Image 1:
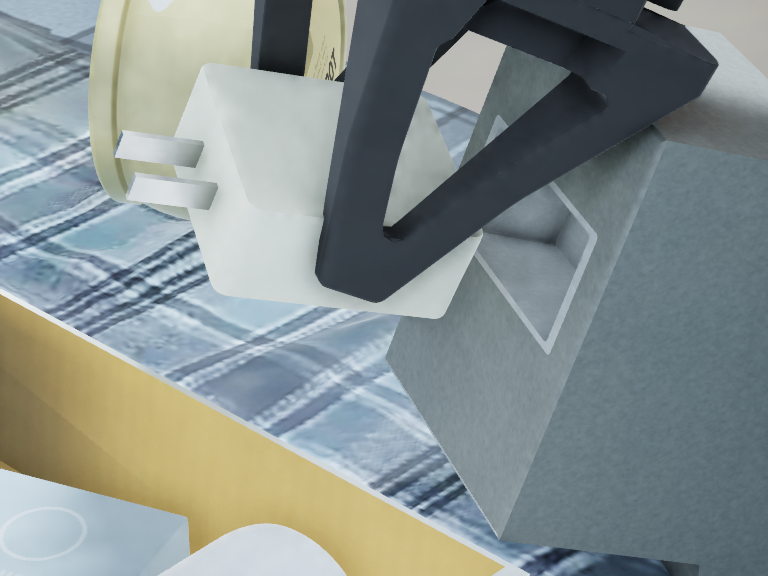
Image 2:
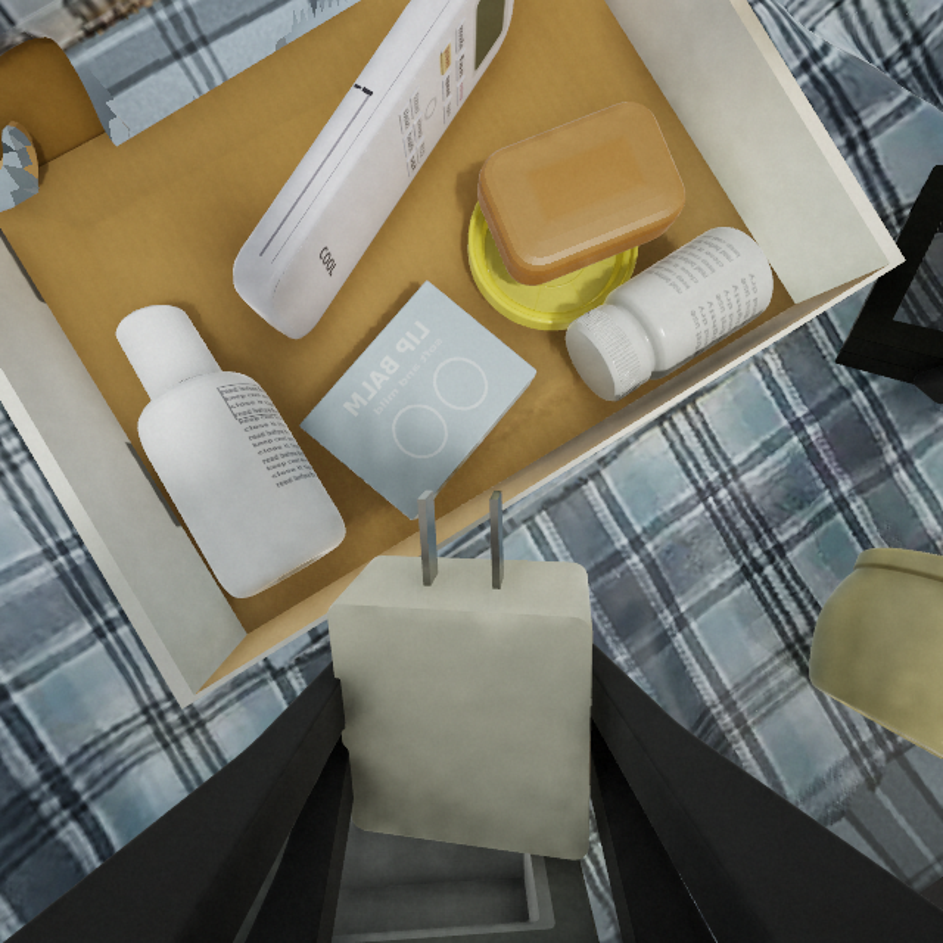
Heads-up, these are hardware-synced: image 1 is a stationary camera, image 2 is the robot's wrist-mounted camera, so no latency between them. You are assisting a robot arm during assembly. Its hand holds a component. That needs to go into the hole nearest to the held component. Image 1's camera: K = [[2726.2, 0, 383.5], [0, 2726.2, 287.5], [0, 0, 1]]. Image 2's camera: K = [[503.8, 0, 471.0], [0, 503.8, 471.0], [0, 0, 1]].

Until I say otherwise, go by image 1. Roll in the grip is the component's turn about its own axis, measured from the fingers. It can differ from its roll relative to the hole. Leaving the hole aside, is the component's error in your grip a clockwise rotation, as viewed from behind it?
Yes

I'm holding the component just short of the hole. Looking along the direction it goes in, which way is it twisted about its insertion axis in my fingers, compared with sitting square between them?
Clockwise

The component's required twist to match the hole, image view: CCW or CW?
CCW

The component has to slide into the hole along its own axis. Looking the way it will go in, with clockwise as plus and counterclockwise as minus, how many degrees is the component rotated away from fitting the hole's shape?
+12°

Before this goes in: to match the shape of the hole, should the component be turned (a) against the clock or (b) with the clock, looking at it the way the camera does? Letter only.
a

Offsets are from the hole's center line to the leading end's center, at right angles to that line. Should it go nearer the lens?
Yes

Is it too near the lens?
No

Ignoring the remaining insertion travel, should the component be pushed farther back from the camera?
No.

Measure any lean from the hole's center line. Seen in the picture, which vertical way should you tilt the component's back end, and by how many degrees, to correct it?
Up, 3°

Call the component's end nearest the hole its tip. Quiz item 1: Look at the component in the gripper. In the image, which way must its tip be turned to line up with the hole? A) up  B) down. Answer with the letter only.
B

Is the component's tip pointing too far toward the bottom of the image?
No

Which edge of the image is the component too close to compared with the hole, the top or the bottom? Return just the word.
top

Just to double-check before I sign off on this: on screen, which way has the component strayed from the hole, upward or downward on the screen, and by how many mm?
Upward, 2.0 mm
